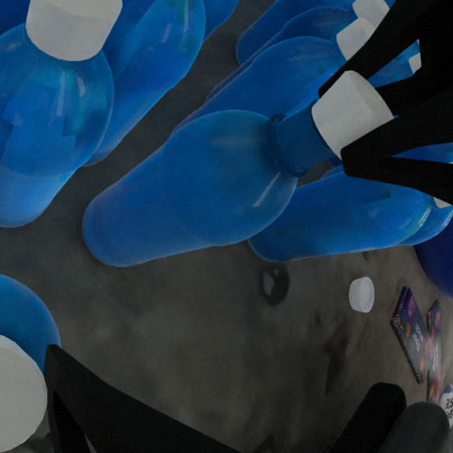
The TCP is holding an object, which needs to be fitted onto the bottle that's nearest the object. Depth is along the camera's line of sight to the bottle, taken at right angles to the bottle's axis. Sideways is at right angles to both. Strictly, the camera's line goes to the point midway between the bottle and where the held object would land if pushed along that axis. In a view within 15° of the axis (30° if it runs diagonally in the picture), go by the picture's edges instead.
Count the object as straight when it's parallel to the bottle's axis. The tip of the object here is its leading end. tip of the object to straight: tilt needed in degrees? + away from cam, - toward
+8°
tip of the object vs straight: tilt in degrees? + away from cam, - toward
-8°
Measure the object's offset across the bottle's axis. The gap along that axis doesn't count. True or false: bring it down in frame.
False
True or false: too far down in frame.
True
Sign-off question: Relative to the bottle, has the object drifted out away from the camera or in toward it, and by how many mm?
In toward the camera, 5.4 mm
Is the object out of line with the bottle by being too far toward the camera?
Yes
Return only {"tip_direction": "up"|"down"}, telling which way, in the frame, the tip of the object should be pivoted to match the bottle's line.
{"tip_direction": "up"}
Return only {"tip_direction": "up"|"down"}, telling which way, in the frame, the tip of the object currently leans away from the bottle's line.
{"tip_direction": "down"}
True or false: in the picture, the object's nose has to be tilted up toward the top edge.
True
